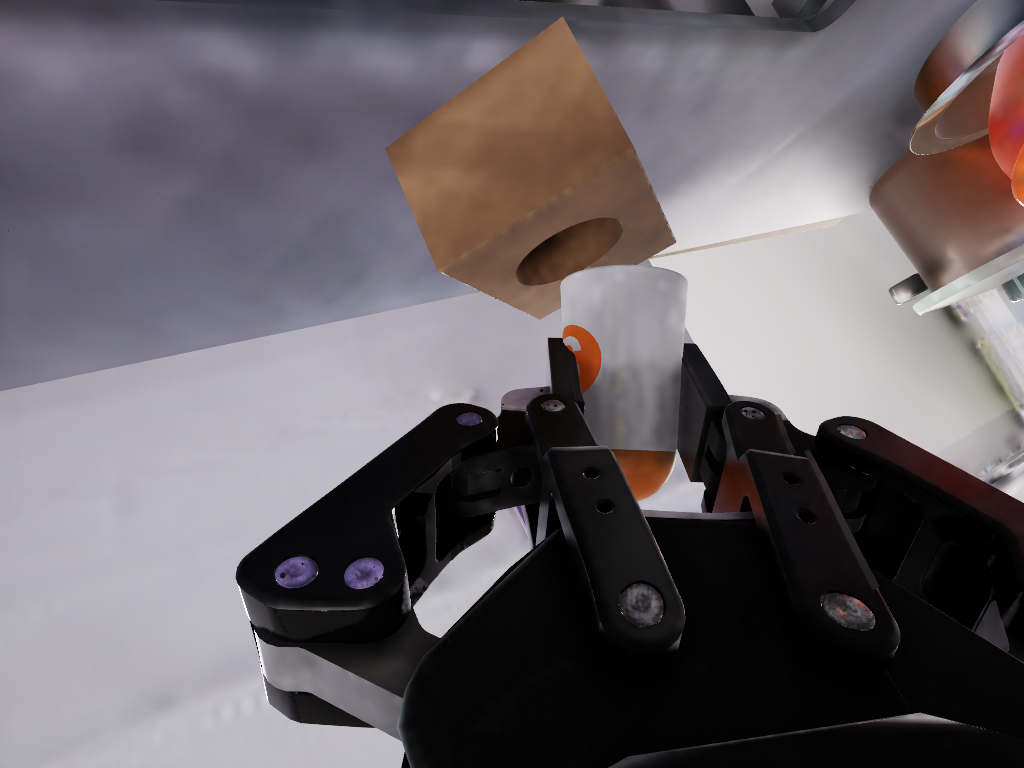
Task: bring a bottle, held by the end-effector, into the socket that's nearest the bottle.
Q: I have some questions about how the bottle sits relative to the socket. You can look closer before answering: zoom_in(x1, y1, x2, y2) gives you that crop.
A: zoom_in(410, 60, 910, 560)
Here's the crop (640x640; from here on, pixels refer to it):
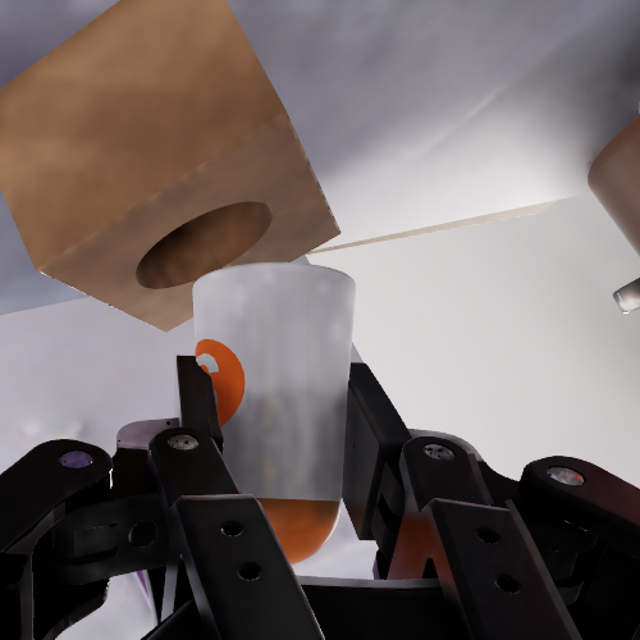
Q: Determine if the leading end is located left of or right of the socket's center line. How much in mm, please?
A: 10.0 mm right
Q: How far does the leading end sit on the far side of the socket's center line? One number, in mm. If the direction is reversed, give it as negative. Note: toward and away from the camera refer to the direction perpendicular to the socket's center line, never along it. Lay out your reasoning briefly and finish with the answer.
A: Leading end at (272, 286), socket at (203, 248)
Gap along the axis ≈ 20.3 mm
Pushed straight in, it lands at (233, 208)
Its miss has a component of 20.9 px towards the camera
Scale that way ≈ 1.67 px/mm
Offset = 20.9 / 1.67 = 12.5 mm
Answer: -12.5
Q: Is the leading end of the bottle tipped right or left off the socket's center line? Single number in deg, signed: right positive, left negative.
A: 26
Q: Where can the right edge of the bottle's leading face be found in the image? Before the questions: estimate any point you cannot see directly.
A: (356, 282)
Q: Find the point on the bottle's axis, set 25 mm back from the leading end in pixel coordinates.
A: (270, 400)
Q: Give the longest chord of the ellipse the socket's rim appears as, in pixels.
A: 152
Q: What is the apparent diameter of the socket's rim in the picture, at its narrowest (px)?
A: 56
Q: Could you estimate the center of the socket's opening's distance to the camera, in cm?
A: 18.9 cm
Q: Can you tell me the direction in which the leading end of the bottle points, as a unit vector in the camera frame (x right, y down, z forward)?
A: [0.04, -0.99, 0.12]
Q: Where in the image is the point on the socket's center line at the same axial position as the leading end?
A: (239, 320)
